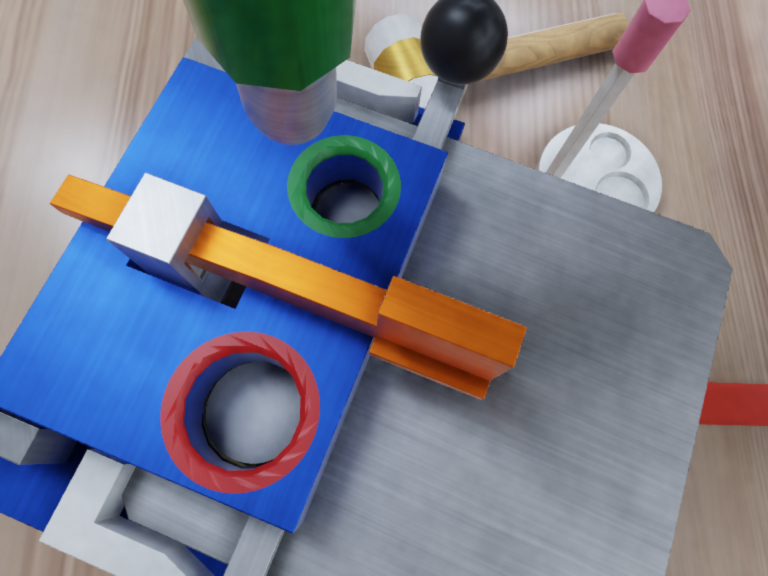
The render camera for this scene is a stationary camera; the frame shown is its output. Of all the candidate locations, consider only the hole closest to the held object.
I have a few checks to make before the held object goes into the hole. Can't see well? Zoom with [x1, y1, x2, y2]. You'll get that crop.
[130, 0, 530, 400]
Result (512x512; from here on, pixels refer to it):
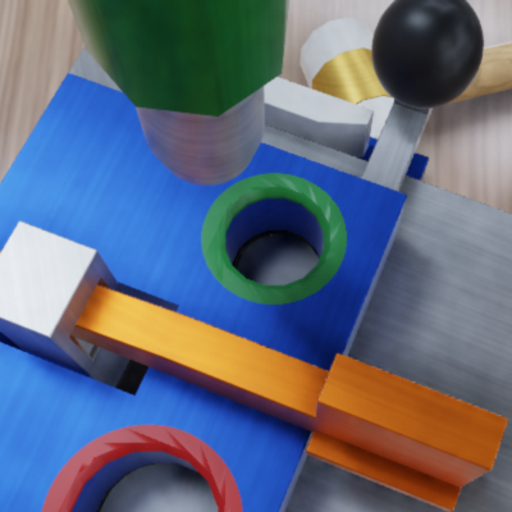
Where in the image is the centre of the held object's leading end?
(206, 142)
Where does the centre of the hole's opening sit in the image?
(274, 236)
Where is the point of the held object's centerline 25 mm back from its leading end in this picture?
(188, 20)
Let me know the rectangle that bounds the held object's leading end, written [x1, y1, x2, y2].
[155, 97, 257, 188]
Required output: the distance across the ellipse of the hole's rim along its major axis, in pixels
107 px
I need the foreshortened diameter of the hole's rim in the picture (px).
96 px
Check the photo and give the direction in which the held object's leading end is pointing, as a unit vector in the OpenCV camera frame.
[-0.08, 0.24, 0.97]
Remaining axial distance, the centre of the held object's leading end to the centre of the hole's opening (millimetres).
27.3 mm
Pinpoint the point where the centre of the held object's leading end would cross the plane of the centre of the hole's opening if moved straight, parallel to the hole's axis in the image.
(226, 230)
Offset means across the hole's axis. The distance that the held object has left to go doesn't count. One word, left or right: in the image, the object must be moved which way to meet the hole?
right
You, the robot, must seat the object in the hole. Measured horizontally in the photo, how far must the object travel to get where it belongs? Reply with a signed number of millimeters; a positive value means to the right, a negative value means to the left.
+8.5 mm
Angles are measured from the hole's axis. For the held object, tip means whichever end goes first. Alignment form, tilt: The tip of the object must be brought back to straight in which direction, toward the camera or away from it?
The tip must be brought back 4° toward the camera.
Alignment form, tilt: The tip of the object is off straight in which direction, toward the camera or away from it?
The tip is off straight by 4° away from the camera.
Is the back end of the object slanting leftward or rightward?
It slants rightward.
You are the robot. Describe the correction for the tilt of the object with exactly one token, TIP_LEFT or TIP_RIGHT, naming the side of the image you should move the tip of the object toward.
TIP_RIGHT
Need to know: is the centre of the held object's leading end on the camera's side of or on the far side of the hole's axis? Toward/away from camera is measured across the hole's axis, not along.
Far side
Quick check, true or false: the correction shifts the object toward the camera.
True
